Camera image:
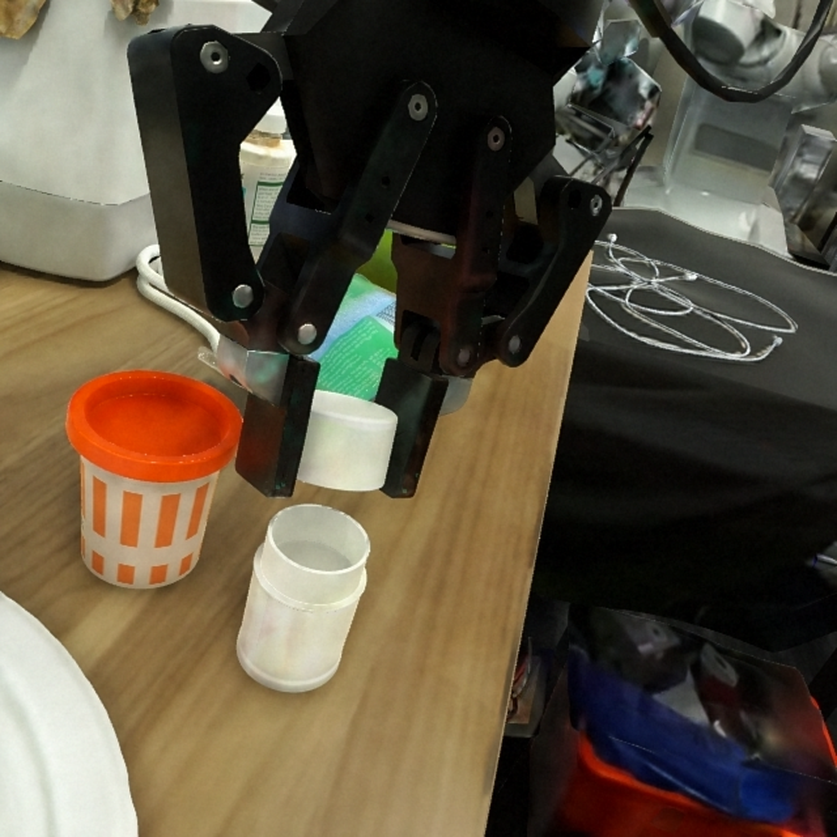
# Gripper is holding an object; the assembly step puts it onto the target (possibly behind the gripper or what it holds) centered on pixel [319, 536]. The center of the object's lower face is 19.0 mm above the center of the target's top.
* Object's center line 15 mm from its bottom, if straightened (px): [338, 426]
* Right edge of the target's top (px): [370, 549]
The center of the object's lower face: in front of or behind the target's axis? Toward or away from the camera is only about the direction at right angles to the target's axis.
Behind
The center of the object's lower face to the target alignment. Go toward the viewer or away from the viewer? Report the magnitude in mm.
4.9 mm toward
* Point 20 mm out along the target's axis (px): [334, 480]
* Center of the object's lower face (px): [326, 471]
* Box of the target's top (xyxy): [268, 503, 370, 573]
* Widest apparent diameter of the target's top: 103 px
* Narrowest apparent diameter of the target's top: 67 px
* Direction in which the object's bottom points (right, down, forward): [-0.22, 0.96, 0.17]
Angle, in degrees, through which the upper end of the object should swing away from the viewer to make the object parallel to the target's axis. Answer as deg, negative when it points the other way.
-20
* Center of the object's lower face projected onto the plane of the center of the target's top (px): [313, 524]
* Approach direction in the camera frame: [-0.26, 0.83, 0.49]
